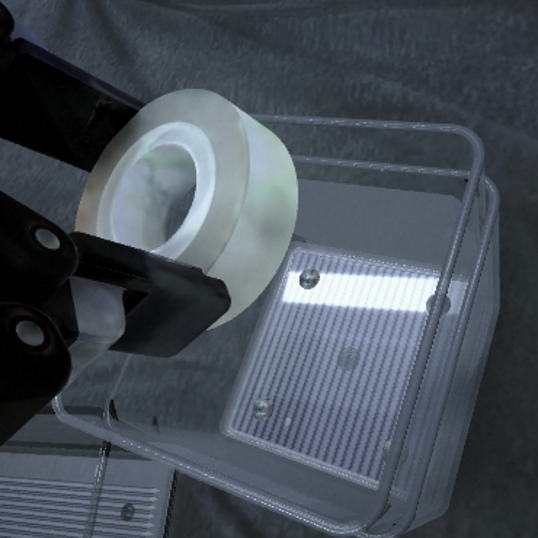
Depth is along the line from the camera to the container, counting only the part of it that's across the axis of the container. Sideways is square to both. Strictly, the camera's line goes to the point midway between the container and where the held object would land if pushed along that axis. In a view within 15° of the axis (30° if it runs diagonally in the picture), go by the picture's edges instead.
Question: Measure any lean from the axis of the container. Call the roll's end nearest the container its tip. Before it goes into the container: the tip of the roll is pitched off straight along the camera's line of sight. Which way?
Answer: Toward the lens
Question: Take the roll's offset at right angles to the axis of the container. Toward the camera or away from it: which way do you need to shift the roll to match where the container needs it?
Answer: Toward
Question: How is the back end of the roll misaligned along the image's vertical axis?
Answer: Tilted down
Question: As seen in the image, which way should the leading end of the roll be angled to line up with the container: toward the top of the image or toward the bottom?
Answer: bottom
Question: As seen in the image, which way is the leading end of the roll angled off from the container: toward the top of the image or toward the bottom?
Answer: top
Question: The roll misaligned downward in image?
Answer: No
